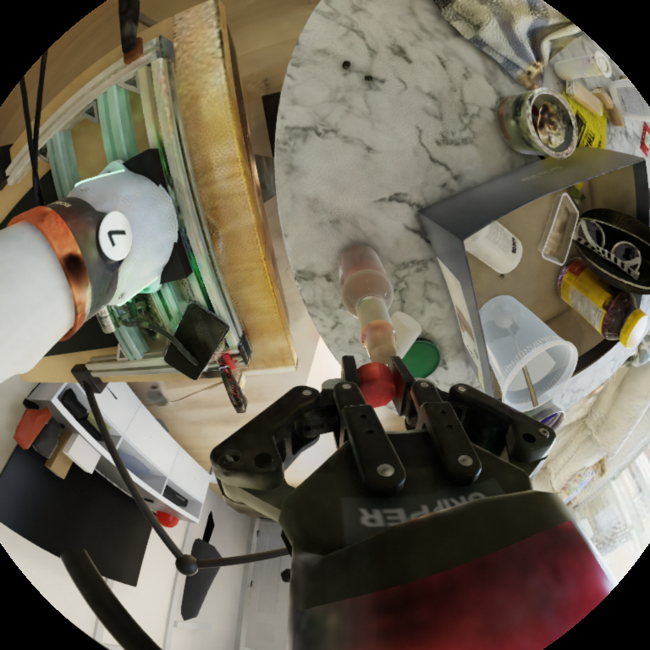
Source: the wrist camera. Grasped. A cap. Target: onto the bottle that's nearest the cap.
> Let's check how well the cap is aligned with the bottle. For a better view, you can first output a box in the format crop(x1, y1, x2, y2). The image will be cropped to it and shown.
crop(310, 340, 410, 440)
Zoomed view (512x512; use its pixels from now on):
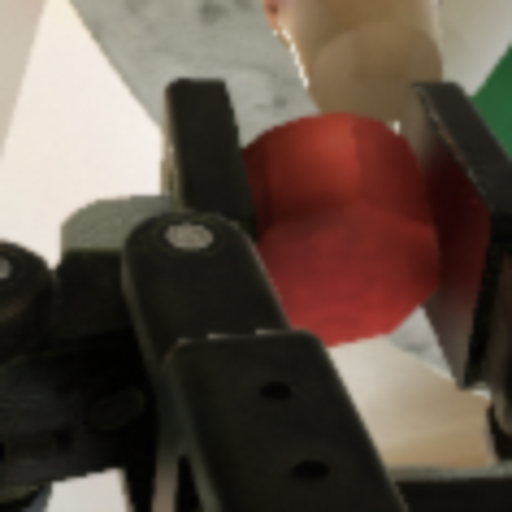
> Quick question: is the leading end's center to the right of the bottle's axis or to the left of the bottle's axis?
left
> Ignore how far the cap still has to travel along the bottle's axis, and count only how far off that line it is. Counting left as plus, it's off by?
9.6 mm
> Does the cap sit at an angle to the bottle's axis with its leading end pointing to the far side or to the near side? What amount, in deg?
0 degrees
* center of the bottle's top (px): (376, 76)
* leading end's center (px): (320, 190)
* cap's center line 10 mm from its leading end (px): (331, 252)
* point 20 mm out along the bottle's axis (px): (401, 183)
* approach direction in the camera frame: [0.02, -0.55, 0.83]
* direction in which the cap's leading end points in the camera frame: [0.01, -0.55, 0.84]
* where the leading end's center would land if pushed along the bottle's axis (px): (301, 80)
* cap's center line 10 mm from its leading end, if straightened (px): (330, 252)
